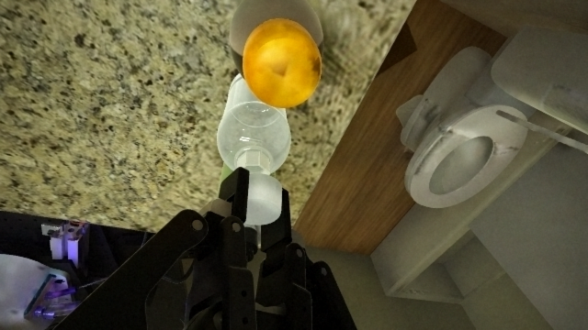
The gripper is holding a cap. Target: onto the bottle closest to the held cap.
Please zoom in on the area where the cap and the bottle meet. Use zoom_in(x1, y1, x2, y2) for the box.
zoom_in(210, 140, 310, 240)
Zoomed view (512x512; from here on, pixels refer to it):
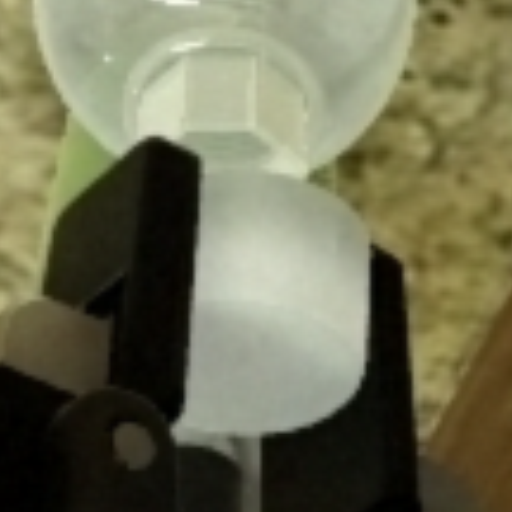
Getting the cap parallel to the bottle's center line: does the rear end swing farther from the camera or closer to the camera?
Closer
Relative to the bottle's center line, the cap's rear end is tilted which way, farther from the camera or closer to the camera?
Farther
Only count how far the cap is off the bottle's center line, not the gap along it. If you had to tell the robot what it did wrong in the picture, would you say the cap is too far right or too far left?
I'd say it's too far right.
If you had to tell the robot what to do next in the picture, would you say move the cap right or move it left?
I'd say move it left.
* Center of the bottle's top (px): (220, 190)
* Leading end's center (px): (251, 244)
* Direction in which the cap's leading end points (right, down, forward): [-0.02, -0.74, 0.68]
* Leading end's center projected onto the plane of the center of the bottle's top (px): (252, 181)
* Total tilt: 12 degrees
